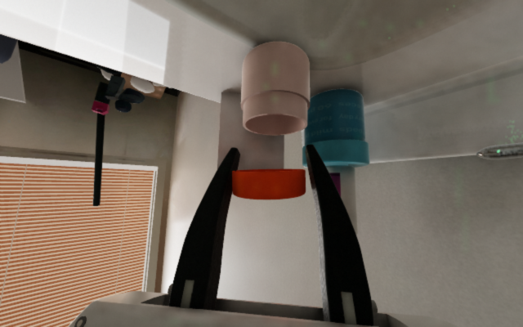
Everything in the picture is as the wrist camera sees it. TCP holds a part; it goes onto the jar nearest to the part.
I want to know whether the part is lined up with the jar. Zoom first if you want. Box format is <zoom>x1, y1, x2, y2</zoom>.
<zoom>200, 80, 360, 240</zoom>
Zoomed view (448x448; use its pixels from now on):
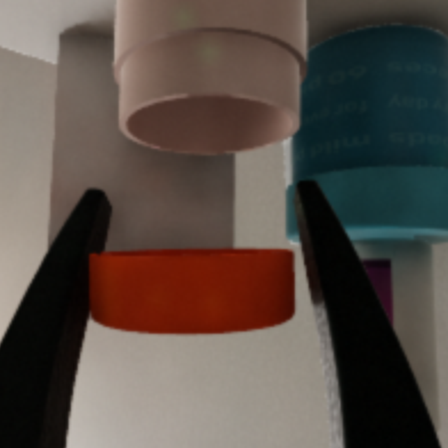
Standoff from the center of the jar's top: 34.9 mm

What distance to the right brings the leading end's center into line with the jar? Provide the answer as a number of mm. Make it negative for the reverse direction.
4.4

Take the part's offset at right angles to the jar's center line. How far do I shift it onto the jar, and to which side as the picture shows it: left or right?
4.4 mm to the right

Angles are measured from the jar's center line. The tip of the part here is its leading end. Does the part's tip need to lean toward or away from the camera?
It needs to lean away from the camera.

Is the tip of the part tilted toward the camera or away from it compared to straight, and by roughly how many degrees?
Toward the camera, 7°
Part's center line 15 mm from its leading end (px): (191, 306)

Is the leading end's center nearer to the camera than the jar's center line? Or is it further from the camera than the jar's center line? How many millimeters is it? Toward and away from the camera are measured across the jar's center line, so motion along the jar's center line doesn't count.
Nearer, 0.4 mm
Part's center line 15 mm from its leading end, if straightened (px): (189, 306)
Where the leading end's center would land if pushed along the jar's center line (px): (192, 128)
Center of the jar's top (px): (208, 129)

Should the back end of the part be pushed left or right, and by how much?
Left, 2°

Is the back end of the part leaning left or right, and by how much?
Right, 2°
